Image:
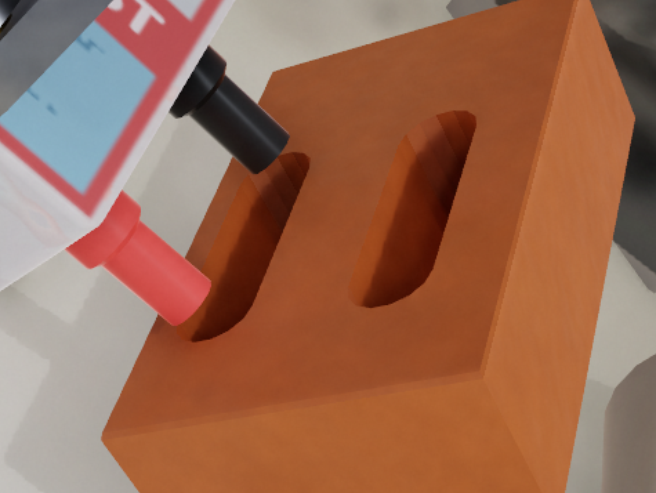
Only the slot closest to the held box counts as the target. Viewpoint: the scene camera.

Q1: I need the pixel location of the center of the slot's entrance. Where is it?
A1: [246, 241]
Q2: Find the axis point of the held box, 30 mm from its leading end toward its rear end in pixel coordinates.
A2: [70, 82]
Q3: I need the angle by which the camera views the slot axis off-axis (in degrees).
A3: 61 deg
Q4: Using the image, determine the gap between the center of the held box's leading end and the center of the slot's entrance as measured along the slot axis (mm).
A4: 3 mm
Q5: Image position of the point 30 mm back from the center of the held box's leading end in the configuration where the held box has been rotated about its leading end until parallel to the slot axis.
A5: [127, 49]
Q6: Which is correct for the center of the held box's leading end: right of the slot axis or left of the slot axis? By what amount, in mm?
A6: 0 mm
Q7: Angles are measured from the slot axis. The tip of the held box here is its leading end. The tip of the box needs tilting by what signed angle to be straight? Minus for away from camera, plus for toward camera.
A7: -11°
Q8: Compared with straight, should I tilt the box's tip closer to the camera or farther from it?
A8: Farther from the camera.
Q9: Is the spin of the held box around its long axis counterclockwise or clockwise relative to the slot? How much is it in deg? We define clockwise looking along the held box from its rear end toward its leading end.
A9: Clockwise, 9 deg
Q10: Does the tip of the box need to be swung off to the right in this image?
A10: No.
